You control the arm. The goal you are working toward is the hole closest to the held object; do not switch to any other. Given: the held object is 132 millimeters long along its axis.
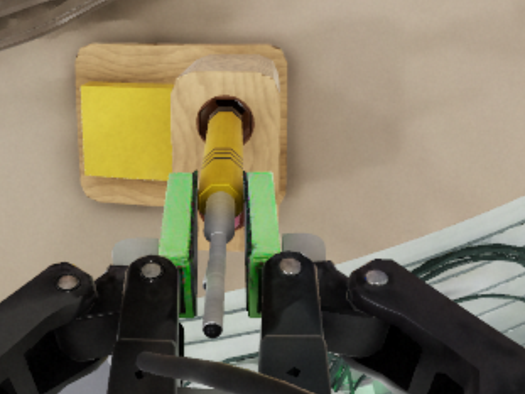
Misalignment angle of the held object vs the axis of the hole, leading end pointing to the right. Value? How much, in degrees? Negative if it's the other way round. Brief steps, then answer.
Leading end at (225, 121)
50 mm back along its center line: (222, 169)
If it were straight, that would be at (213, 156)
The difference has a component of 9.1 px to the right
At about 3.1 px/mm, that's 9.1 / 3.1 = 2.9 mm
Its back end leans asin(2.9 / 50) = 3° that way, so its leading end points to the left
Answer: -3
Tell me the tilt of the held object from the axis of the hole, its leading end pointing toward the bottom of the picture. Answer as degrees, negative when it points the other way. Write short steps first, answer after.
Leading end at (225, 121)
50 mm back along its center line: (222, 169)
If it were straight, that would be at (213, 156)
The difference has a component of 12.4 px toward the bottom of the picture
At about 2.91 px/mm, that's 12.4 / 2.91 = 4.3 mm
Its back end leans asin(4.3 / 50) = 5° that way, so its leading end points toward the top of the picture
Answer: -5
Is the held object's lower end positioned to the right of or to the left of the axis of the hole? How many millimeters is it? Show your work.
Leading end at (225, 121), hole at (225, 123)
Gap along the axis ≈ 3.5 mm
Pushed straight in, it lands at (226, 119)
Its miss has a component of 1.2 px to the right
Scale that way ≈ 2.4 px/mm
Offset = 1.2 / 2.4 = 0.5 mm
Answer: 0.5 mm right
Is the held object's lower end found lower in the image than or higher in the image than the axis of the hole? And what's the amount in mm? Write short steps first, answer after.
Leading end at (225, 121), hole at (225, 123)
Gap along the axis ≈ 3.5 mm
Pushed straight in, it lands at (226, 119)
Its miss has a component of 4.4 px toward the top of the picture
Scale that way ≈ 2.31 px/mm
Offset = 4.4 / 2.31 = 1.9 mm
Answer: 1.9 mm higher
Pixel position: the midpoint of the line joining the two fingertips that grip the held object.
(221, 199)
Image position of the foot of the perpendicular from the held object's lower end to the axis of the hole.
(224, 125)
